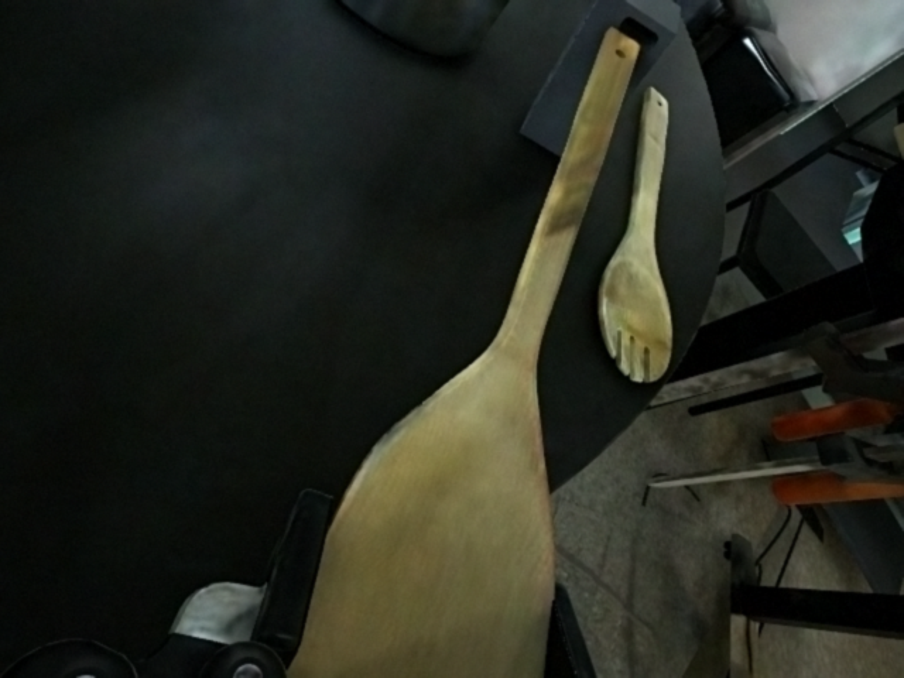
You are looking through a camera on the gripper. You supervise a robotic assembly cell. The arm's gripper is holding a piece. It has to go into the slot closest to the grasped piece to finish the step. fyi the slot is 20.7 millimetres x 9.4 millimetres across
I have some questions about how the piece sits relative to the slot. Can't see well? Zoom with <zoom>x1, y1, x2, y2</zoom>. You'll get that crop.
<zoom>550, 0, 700, 150</zoom>
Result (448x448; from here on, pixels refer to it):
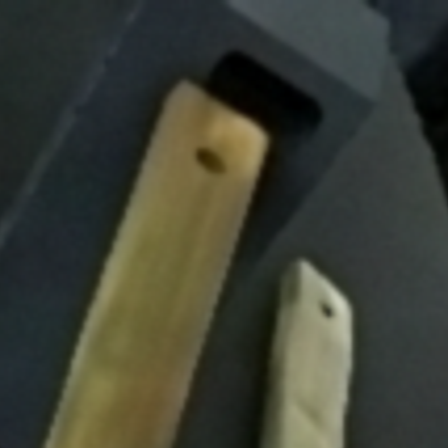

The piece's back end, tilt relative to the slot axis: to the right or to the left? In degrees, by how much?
Left, 1°

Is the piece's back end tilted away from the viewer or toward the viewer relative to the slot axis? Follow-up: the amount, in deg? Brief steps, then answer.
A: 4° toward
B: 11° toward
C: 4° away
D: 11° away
If it were straight, the piece would be seen about 21° from end-on
It's seen about 25° from end-on
Its back end leans 25 - 21 = 4° away from the viewer, so its leading end points toward the viewer
Answer: C

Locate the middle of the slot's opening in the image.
(261, 104)

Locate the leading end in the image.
(216, 120)

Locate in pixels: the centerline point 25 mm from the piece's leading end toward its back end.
(191, 196)

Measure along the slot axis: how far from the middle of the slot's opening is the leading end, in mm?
3.9 mm

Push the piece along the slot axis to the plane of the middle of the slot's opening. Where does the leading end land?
(219, 111)
